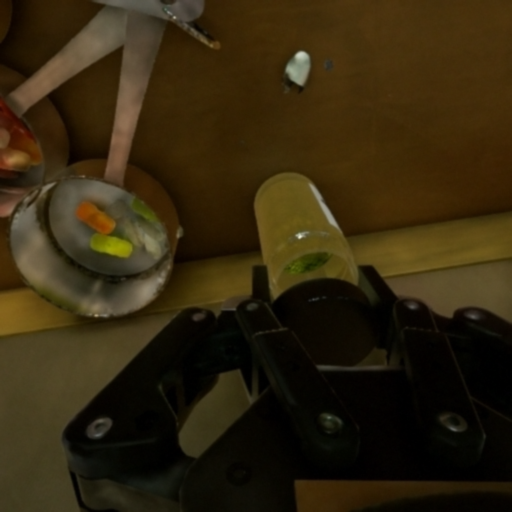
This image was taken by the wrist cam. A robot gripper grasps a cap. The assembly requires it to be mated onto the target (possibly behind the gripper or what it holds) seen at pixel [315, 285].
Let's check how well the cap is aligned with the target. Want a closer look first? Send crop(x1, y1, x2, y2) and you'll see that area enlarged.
crop(200, 210, 400, 410)
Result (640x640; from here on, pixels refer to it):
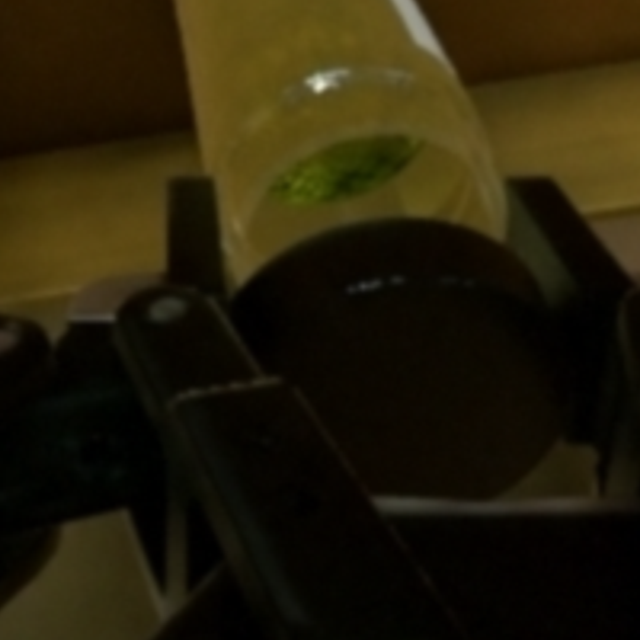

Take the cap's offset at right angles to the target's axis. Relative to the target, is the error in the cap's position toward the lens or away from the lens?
Away from the lens

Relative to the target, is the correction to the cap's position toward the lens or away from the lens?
Toward the lens
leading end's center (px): (379, 349)
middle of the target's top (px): (368, 240)
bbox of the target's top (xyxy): [229, 121, 507, 343]
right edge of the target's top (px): (506, 196)
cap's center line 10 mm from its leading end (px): (394, 405)
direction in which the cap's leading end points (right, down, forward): [-0.04, -0.55, 0.83]
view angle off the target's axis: 40.1°
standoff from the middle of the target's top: 13.5 mm
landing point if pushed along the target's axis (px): (358, 283)
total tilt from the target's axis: 1.9°
